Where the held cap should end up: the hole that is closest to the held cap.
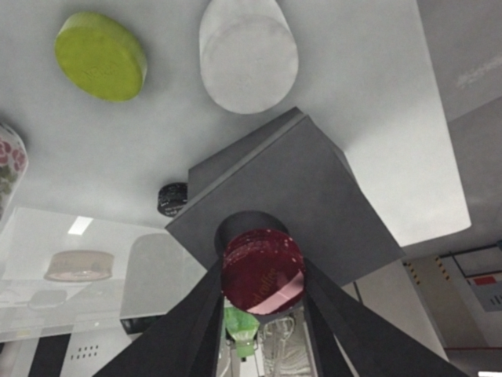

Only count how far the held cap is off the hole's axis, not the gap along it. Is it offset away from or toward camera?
Toward

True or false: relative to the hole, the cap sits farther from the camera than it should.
False

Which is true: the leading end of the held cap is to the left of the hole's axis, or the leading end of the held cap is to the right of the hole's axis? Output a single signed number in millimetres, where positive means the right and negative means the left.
5.9

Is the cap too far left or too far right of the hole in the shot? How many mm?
Right, 5.9 mm

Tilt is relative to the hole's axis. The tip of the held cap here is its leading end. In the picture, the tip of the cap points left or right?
left

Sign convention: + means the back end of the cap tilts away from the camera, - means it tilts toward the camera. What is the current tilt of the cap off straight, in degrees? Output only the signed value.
+2

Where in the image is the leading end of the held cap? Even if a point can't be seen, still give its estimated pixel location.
(262,258)

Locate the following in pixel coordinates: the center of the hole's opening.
(252,245)

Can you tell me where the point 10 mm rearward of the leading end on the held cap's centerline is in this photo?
(263,274)

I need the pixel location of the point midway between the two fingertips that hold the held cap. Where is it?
(262,267)

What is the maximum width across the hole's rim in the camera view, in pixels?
78 px

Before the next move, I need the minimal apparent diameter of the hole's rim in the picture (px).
66 px

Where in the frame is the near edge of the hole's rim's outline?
(255,210)

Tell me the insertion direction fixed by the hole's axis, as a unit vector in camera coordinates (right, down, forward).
[0.10, -0.34, 0.94]

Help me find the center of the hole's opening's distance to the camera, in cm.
12.1 cm

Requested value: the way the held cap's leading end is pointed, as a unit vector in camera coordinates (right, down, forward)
[0.01, -0.39, 0.92]

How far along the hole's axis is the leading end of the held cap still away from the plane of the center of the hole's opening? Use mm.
11.4 mm

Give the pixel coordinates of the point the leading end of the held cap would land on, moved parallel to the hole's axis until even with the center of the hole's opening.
(263,245)
